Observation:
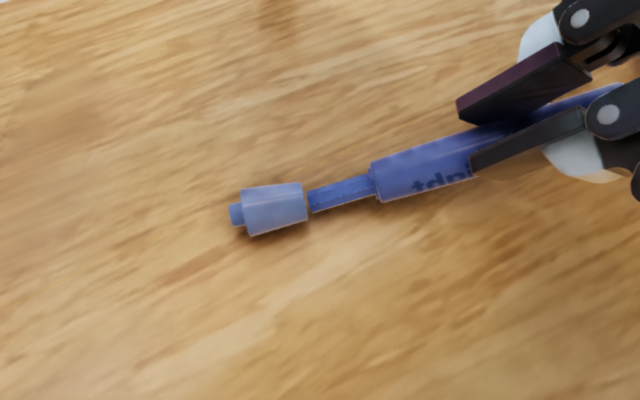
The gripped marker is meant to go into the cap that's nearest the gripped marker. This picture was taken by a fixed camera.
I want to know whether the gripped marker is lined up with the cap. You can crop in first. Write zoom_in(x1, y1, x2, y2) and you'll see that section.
zoom_in(280, 150, 390, 260)
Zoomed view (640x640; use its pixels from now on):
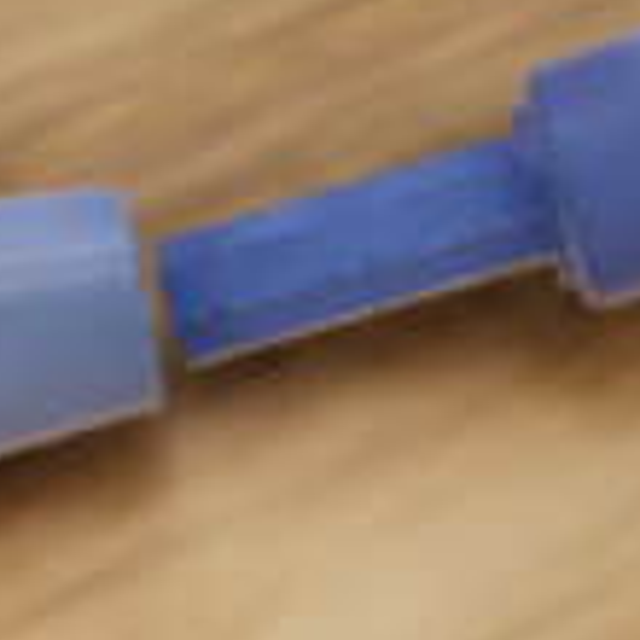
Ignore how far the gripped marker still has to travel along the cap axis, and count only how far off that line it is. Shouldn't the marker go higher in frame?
Yes
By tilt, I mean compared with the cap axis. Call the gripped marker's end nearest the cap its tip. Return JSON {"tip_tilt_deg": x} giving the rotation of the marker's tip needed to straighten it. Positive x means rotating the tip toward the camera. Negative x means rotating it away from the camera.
{"tip_tilt_deg": 10}
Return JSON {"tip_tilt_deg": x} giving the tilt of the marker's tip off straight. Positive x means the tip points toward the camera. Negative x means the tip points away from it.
{"tip_tilt_deg": -10}
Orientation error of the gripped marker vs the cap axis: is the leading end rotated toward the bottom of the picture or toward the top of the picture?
down
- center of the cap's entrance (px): x=141, y=294
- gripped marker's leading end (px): x=174, y=305
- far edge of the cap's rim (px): x=138, y=295
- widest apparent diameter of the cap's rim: 204 px
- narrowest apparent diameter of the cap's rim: 7 px
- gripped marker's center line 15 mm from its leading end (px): x=388, y=239
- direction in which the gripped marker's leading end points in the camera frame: [-0.95, 0.29, 0.11]
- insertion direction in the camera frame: [-0.98, 0.20, -0.07]
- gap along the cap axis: 2.1 mm
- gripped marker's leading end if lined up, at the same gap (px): x=173, y=288
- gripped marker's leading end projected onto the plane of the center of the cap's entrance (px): x=142, y=311
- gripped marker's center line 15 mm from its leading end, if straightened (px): x=391, y=259
